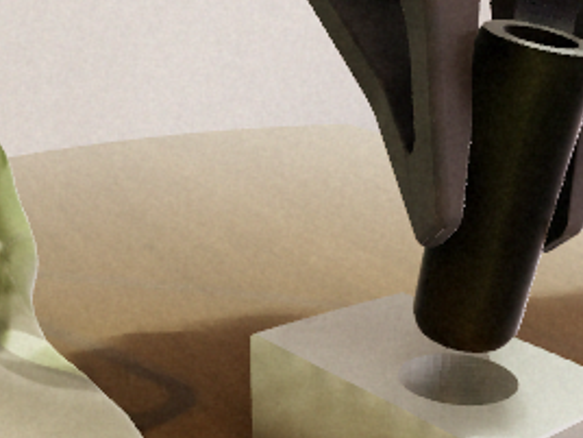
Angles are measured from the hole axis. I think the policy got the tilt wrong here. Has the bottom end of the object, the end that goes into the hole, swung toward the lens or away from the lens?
away
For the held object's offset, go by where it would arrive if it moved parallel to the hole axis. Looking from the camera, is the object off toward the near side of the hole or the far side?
Far side
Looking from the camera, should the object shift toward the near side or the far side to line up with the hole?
Near side
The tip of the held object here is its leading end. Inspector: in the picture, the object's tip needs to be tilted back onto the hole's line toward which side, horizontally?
Right
